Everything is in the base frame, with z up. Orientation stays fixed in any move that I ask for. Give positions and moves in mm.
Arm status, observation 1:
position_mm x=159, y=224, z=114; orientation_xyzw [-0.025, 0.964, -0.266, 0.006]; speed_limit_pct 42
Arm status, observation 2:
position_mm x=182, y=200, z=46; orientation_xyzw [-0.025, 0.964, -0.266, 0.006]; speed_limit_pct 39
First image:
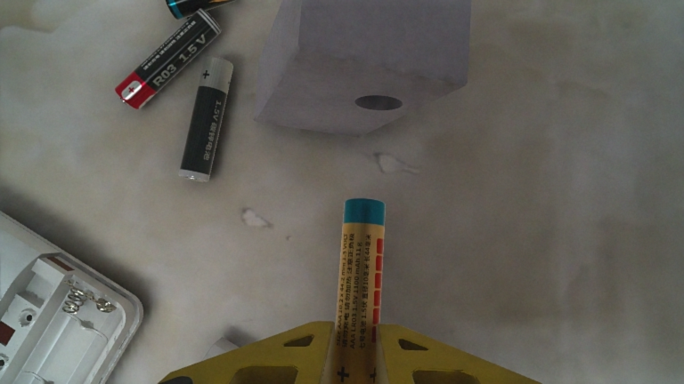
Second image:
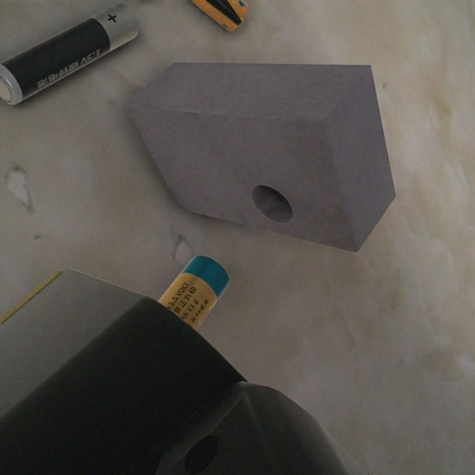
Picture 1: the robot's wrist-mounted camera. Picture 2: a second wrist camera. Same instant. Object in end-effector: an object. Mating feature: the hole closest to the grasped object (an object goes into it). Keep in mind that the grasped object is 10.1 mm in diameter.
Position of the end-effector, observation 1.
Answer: x=159, y=224, z=114
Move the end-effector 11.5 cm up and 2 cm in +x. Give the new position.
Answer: x=202, y=200, z=161
